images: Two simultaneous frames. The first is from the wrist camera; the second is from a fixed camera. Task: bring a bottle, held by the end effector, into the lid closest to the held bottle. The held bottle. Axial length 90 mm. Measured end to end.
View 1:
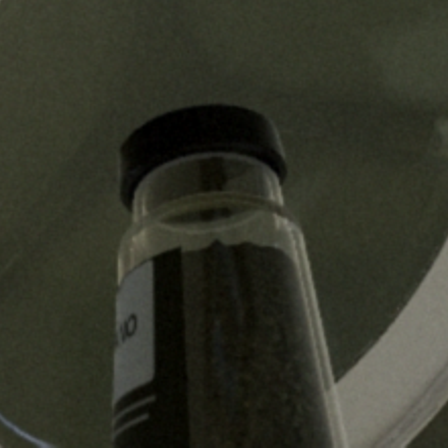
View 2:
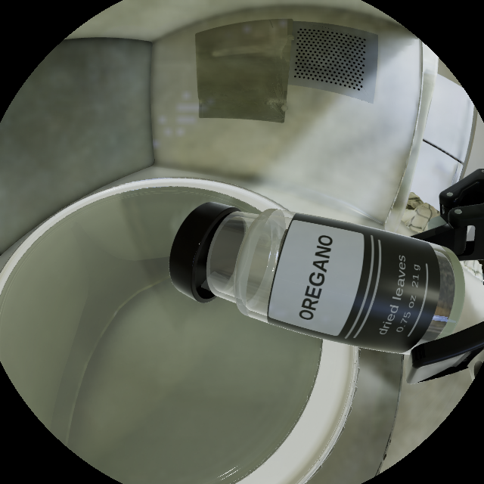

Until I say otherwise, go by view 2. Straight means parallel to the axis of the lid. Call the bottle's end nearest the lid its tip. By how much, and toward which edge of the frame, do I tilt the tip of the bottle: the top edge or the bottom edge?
5° toward the top edge
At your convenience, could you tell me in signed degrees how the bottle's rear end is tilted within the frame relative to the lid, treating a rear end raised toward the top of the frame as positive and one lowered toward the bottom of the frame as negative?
+5°
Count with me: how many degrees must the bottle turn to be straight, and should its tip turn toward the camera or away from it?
5 degrees, toward the camera.
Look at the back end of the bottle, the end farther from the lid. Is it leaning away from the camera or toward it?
Toward it
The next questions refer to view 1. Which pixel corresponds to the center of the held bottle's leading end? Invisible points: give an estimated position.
(208, 196)
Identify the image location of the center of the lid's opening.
(206, 187)
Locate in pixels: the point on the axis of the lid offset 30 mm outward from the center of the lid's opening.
(223, 301)
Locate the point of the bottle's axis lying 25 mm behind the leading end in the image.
(216, 290)
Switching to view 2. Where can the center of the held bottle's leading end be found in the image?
(232, 254)
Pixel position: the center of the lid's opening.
(223, 257)
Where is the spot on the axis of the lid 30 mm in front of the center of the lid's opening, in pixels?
(288, 281)
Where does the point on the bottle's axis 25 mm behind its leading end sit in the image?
(289, 269)
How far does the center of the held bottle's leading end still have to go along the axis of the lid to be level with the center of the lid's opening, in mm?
4 mm
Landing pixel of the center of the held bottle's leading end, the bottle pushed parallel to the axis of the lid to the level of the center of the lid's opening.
(224, 251)
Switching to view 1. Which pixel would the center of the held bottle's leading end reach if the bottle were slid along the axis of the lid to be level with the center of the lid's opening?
(206, 183)
